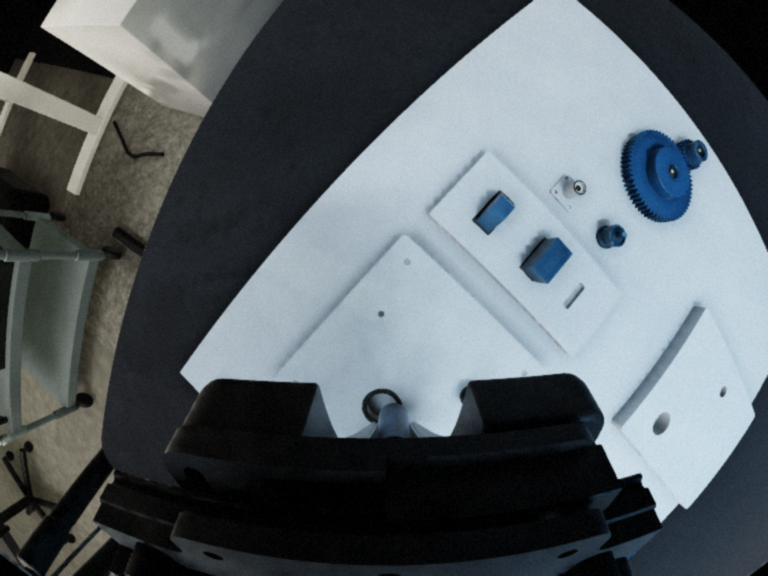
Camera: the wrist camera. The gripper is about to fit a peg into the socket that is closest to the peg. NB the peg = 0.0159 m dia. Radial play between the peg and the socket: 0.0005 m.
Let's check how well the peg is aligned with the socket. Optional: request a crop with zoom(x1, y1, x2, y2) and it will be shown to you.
zoom(340, 380, 440, 480)
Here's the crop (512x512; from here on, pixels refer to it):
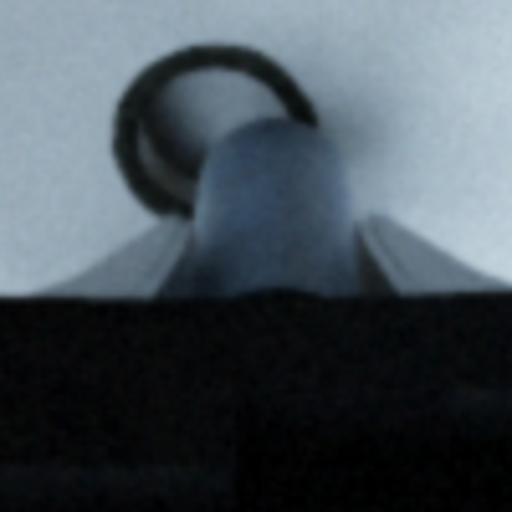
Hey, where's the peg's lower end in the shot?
(274, 187)
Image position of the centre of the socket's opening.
(215, 141)
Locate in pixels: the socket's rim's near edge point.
(218, 68)
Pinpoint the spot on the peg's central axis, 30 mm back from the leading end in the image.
(276, 291)
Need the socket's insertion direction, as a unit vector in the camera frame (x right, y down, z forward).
[0.03, -0.06, 1.00]
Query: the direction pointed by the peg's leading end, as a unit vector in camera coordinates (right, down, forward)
[0.02, 0.04, 1.00]
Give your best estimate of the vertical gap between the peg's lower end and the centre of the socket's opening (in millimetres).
4 mm
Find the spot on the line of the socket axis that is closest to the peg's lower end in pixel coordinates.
(214, 156)
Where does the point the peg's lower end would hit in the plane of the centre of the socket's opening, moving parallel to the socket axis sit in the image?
(275, 172)
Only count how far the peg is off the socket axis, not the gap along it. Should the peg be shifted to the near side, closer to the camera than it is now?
Yes
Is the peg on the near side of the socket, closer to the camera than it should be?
No
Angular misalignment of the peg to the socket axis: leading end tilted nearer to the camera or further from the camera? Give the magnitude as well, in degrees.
further, 6°
